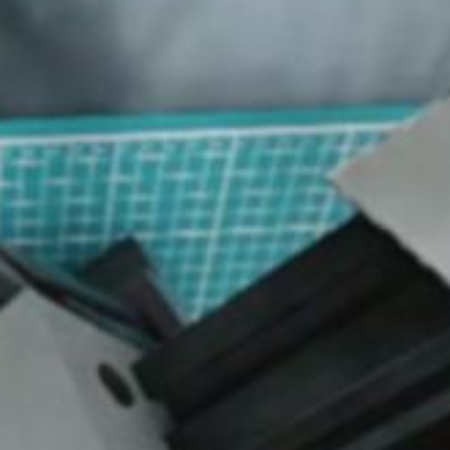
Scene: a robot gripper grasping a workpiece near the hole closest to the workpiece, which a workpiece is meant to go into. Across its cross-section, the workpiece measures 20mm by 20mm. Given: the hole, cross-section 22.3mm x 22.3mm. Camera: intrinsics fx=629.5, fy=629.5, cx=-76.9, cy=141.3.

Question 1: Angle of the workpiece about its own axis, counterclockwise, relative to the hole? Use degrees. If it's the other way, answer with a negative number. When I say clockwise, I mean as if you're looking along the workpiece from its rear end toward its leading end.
+2
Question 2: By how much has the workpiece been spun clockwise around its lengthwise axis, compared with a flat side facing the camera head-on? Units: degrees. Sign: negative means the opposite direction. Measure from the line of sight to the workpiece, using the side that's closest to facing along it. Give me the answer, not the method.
+35
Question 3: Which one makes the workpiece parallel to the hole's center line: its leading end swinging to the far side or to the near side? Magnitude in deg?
Can't tell exactly from this view: probably between 1° to the far side and 33° to the far side. I'd look again from closer, or from another side.
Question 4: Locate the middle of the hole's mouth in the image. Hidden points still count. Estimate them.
(137, 353)
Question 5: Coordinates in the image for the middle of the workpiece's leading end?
(123, 347)
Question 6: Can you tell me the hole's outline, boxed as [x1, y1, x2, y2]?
[95, 309, 182, 398]
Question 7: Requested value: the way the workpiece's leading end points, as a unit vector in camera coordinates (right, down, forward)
[0.65, 0.39, 0.65]
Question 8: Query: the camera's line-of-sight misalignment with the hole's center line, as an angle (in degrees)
19
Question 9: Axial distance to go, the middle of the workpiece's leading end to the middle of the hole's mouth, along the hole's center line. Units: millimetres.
Hard to tell from this far: probably 0 to 19 mm. A closer look would settle it.
